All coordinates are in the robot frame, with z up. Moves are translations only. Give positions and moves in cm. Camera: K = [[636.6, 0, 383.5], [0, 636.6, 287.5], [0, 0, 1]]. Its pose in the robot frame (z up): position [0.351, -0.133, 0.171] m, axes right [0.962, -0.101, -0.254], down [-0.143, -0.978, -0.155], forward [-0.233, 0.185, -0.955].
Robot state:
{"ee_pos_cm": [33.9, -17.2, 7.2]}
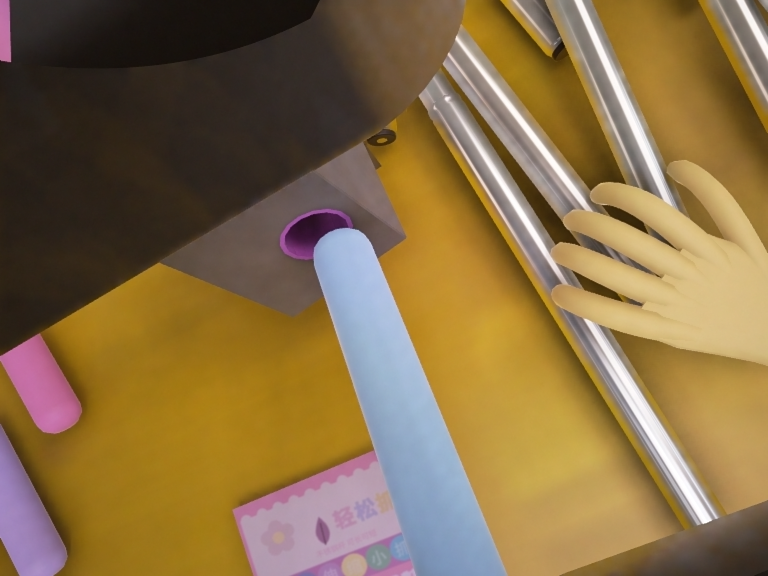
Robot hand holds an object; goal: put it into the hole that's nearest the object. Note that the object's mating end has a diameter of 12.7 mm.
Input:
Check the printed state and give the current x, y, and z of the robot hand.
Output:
[33.9, -17.2, 7.2]
